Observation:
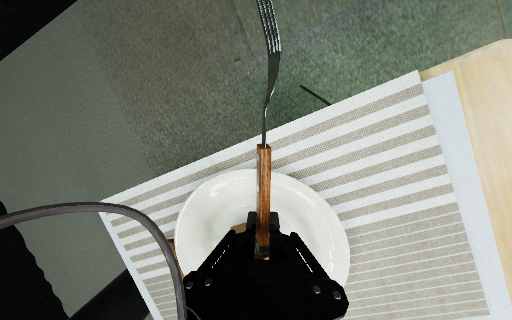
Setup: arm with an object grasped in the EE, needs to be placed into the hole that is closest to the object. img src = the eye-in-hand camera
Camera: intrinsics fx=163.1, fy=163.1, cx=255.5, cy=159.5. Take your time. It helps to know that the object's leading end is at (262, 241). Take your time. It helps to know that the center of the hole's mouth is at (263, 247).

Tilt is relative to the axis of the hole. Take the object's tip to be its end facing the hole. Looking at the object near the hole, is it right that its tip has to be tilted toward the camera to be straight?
Yes
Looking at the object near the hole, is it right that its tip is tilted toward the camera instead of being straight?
No
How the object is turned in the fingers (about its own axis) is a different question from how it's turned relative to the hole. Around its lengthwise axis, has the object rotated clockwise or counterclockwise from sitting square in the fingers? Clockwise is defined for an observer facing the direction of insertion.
counterclockwise
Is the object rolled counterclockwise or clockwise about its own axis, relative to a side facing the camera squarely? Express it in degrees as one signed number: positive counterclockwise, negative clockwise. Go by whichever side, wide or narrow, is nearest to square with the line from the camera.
+16
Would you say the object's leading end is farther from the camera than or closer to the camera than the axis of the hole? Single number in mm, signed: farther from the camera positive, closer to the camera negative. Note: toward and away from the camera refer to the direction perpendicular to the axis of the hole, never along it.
+2.7
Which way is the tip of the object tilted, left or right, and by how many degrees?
Left, 10 degrees
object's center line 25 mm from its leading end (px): (262, 222)
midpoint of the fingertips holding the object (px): (263, 215)
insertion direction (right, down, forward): [0.21, 0.97, 0.14]
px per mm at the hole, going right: 1.0
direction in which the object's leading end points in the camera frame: [0.00, 0.91, 0.41]
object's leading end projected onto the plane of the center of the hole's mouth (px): (263, 245)
